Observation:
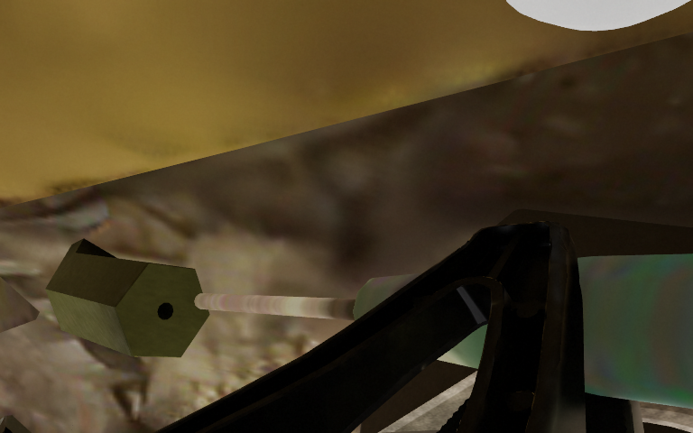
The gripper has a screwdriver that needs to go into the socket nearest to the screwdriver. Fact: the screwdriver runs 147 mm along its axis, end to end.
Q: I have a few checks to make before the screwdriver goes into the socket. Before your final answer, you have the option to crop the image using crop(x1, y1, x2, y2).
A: crop(120, 200, 310, 390)
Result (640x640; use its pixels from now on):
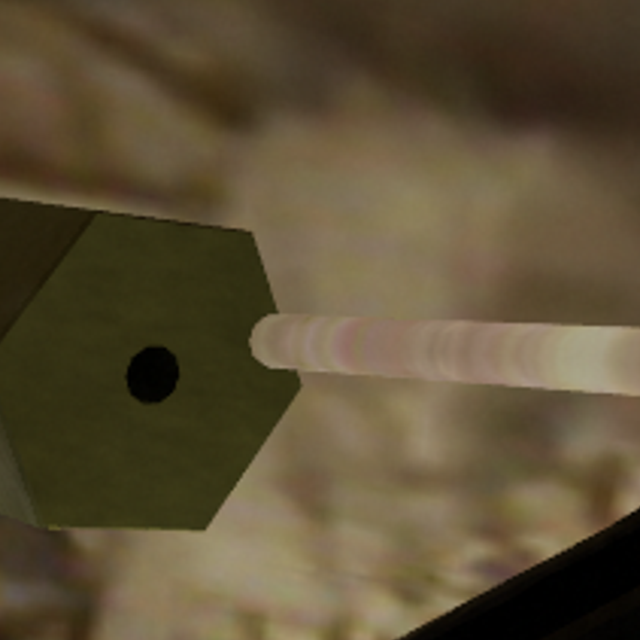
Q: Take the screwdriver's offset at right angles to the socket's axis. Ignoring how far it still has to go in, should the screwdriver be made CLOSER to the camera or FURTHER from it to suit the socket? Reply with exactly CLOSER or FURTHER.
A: FURTHER
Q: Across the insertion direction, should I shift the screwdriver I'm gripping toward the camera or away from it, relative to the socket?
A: I should shift it away from the camera.
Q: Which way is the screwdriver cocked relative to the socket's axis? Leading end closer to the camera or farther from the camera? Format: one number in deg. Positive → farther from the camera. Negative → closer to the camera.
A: 2
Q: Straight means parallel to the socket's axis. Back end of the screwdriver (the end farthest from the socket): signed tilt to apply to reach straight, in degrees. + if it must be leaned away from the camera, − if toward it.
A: 2°
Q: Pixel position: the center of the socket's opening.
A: (153, 374)
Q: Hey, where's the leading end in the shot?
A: (263, 340)
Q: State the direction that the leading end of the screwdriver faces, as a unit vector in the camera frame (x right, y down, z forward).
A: [-0.68, 0.07, 0.73]
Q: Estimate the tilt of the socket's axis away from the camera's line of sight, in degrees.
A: 29°
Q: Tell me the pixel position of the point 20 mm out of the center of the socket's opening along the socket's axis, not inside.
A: (283, 406)
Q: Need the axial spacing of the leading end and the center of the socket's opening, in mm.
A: 22.3 mm
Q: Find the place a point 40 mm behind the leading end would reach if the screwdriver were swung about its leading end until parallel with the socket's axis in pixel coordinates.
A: (616, 411)
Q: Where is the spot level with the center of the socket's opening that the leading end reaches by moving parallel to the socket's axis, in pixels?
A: (118, 310)
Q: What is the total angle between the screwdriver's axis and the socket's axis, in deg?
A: 5°
